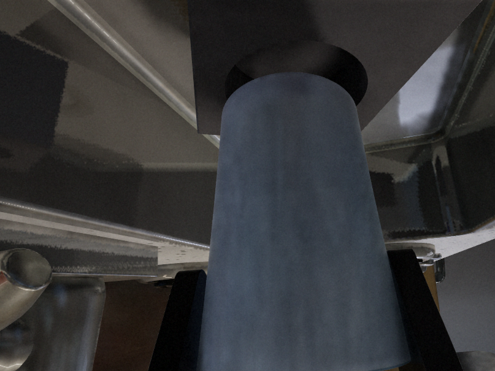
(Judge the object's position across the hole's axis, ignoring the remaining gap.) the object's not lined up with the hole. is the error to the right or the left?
to the left
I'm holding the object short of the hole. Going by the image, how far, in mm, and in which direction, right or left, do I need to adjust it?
3 mm, right
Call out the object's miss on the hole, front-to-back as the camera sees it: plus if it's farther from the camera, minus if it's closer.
-3 mm
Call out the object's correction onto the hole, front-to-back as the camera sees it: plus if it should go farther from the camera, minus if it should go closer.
+3 mm
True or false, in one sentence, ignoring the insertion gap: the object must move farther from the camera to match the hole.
True, it must move farther from the camera.
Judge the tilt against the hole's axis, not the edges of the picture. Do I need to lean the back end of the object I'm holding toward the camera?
No.
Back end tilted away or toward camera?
toward
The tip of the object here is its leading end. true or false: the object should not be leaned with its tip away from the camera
true
